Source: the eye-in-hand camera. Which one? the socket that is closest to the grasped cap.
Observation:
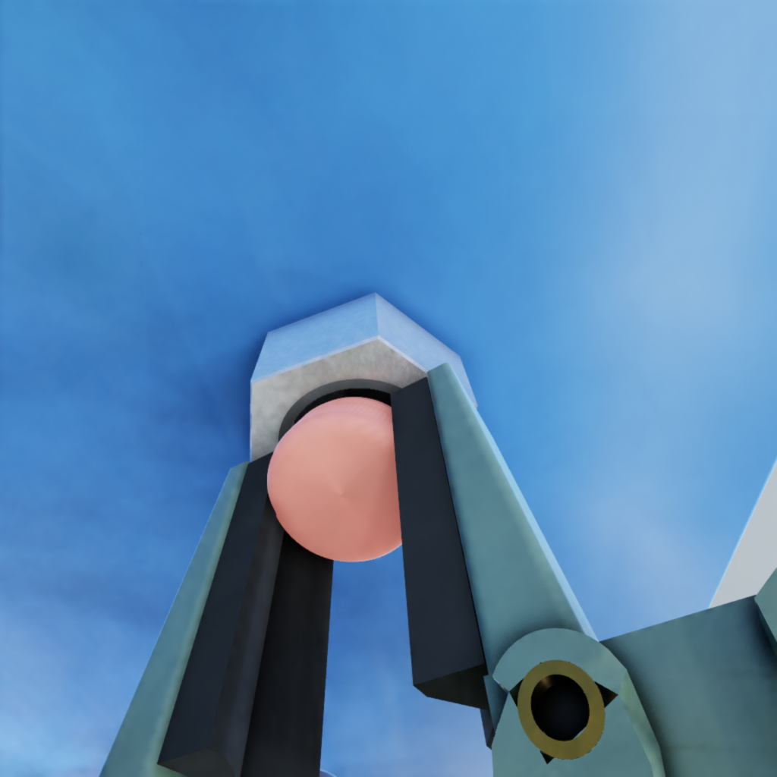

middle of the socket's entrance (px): [359, 445]
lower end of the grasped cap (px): [358, 461]
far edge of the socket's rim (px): [359, 494]
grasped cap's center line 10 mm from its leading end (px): [348, 483]
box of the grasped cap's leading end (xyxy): [293, 394, 427, 523]
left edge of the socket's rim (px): [289, 446]
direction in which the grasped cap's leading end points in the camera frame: [0.13, -0.24, 0.96]
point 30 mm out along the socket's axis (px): [359, 567]
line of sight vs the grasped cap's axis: 25.4°
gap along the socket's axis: 7.2 mm
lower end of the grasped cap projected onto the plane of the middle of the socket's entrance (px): [358, 438]
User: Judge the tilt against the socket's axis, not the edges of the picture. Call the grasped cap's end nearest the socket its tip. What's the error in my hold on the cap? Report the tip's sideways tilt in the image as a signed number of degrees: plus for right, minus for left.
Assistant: 11.2°
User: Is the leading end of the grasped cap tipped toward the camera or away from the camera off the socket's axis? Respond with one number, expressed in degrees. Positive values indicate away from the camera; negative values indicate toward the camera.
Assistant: 19.9
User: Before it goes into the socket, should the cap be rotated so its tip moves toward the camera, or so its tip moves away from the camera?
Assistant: It should be rotated so its tip moves toward the camera.
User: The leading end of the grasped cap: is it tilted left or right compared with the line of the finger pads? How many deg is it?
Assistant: left, 1.1°
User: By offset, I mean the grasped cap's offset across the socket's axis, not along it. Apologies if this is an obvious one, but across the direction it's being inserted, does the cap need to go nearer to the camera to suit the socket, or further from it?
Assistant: further
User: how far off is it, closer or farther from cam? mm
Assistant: closer, 2.1 mm
